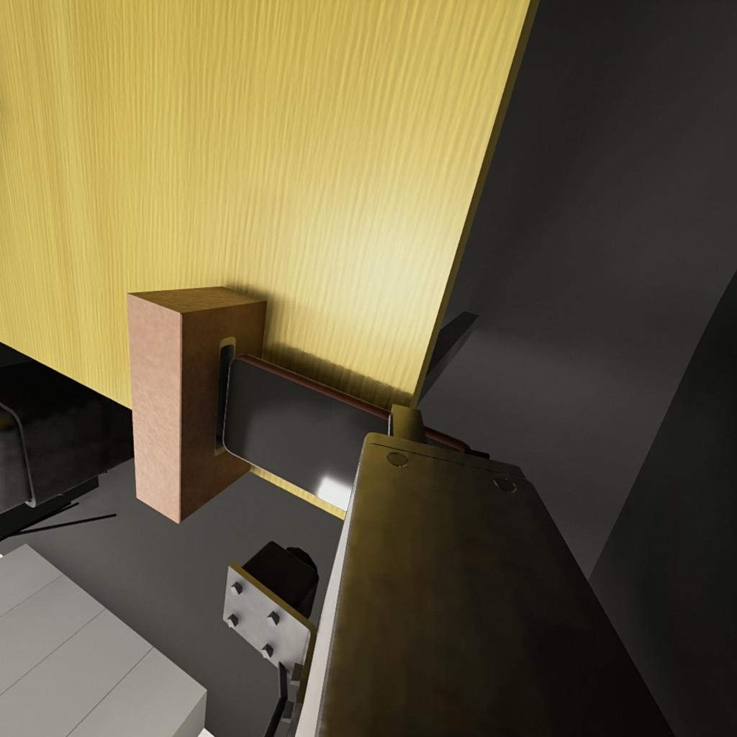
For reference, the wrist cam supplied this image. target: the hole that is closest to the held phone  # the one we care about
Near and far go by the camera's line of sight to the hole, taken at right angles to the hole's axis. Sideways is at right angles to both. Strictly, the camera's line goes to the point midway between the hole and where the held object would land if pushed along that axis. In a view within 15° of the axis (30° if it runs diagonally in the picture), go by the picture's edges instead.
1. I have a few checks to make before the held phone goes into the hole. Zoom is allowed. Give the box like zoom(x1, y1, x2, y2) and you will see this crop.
zoom(200, 280, 410, 490)
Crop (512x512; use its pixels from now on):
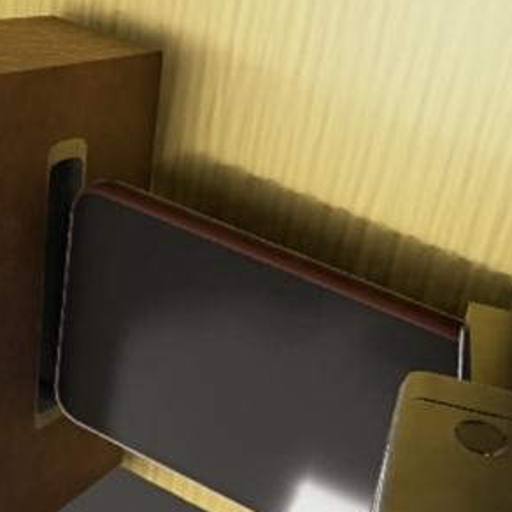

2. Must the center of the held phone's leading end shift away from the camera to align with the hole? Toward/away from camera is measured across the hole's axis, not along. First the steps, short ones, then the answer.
Leading end at [70, 295], hole at [59, 290]
Gap along the axis ≈ 2.0 mm
Pushed straight in, it lands at [65, 292]
Its miss has a component of 5.9 px away from the camera
Scale that way ≈ 2.28 px/mm
Offset = 5.9 / 2.28 = 2.6 mm
=> No

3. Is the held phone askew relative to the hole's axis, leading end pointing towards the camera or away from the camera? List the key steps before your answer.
If it were straight, the held phone would be seen about 54° from end-on
It's seen about 56° from end-on
Its tail end leans 56 - 54 = 2° away from the camera, so its leading end points towards the camera
=> Towards

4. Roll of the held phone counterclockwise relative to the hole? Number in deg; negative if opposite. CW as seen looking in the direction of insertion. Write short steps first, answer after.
Across its leading end, its midline runs from [61, 394] to [81, 185]
Matched to the hole, that would run from [62, 393] to [80, 186]
So it's rolled about 1° clockwise
=> -1

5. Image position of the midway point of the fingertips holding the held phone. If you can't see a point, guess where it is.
[456, 473]

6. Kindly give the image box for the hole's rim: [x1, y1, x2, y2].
[37, 158, 82, 413]

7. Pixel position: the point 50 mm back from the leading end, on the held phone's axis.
[224, 365]

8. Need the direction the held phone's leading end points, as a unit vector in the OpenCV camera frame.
[-0.90, -0.34, 0.27]

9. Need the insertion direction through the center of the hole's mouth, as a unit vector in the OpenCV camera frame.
[-0.90, -0.32, 0.30]

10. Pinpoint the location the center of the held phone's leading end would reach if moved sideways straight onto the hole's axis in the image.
[65, 293]
